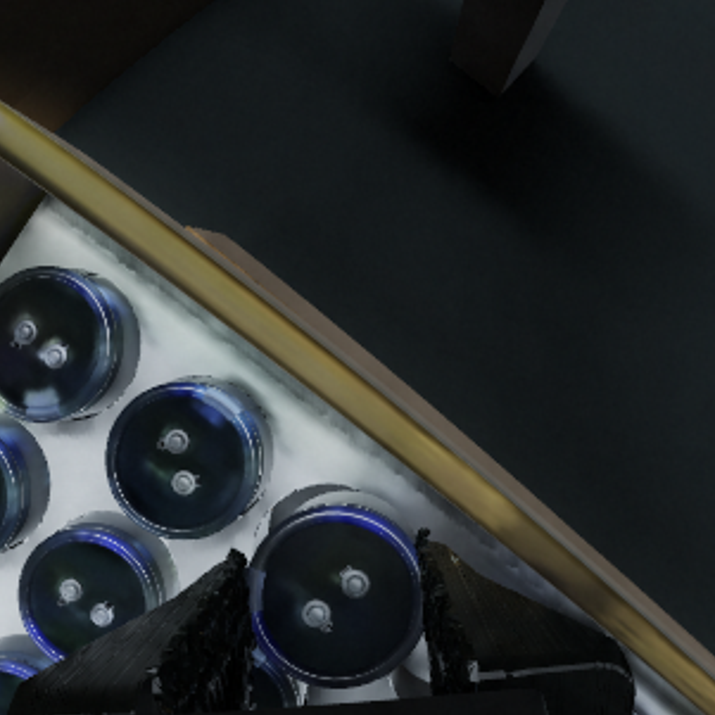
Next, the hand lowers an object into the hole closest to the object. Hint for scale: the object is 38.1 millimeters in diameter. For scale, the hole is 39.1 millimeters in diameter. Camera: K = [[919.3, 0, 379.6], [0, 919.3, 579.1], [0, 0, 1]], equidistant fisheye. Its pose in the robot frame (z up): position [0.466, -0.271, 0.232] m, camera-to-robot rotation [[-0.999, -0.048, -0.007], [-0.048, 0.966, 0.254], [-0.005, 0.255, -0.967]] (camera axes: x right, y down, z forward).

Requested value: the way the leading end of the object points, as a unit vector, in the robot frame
[-0.01, 0.10, -0.99]
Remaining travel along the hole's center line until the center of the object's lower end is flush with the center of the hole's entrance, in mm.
Can't tell exactly from nearly end-on: about 0 to 11 mm. A look from the side would settle it.
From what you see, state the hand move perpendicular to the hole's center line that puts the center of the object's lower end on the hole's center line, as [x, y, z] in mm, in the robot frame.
[5.1, -0.2, 0.0]
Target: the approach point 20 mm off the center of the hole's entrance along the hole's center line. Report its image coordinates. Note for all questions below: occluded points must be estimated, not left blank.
[322, 578]
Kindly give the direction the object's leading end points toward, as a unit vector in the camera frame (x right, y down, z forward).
[0.01, -0.16, 0.99]
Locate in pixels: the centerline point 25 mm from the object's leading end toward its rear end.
[341, 580]
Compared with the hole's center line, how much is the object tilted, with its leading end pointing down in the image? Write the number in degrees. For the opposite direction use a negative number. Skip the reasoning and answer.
6
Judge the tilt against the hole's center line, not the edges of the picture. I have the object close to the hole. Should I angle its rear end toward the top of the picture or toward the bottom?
Bottom
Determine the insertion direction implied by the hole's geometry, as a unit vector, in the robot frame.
[0.00, 0.00, -1.00]
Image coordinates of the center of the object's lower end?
[346, 565]
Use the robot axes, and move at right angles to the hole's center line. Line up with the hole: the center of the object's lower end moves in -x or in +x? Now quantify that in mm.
5 mm +x
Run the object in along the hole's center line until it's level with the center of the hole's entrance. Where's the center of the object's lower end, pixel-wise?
[347, 561]
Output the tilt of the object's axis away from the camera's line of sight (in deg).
8
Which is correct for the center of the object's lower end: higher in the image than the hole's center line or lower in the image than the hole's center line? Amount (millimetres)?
0 mm
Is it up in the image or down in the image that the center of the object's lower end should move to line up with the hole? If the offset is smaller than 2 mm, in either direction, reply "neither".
neither
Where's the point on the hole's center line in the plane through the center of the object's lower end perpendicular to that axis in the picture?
[326, 563]
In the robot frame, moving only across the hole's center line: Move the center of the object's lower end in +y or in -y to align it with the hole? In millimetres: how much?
0 mm
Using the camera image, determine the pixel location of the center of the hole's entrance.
[327, 559]
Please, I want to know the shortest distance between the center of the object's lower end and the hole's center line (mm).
5
